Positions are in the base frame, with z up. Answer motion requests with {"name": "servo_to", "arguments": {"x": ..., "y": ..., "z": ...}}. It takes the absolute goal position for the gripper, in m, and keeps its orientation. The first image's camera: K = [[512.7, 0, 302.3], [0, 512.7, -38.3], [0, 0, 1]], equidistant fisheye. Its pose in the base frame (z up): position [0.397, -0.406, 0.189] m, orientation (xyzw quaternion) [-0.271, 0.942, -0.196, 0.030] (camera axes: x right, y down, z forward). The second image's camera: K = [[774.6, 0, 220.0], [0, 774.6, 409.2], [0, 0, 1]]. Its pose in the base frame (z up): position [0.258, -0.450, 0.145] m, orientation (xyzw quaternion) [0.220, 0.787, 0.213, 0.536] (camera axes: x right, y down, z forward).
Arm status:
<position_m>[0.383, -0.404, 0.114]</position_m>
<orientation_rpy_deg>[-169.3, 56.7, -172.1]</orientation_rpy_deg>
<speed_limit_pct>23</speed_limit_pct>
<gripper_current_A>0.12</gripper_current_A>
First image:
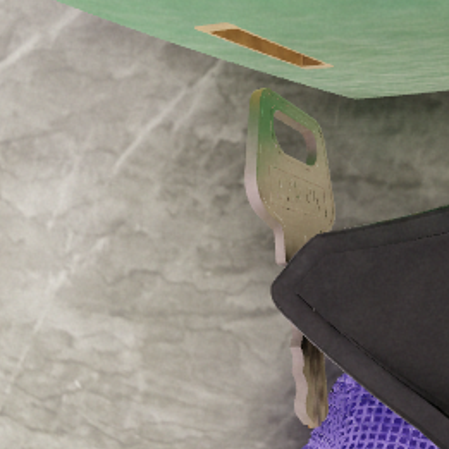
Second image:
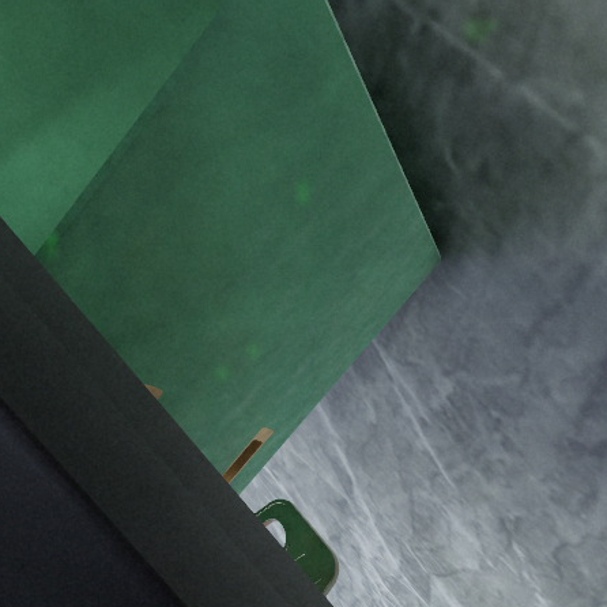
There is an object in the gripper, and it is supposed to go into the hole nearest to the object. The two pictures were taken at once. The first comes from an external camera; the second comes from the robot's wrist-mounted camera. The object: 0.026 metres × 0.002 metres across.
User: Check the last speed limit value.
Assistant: 23%
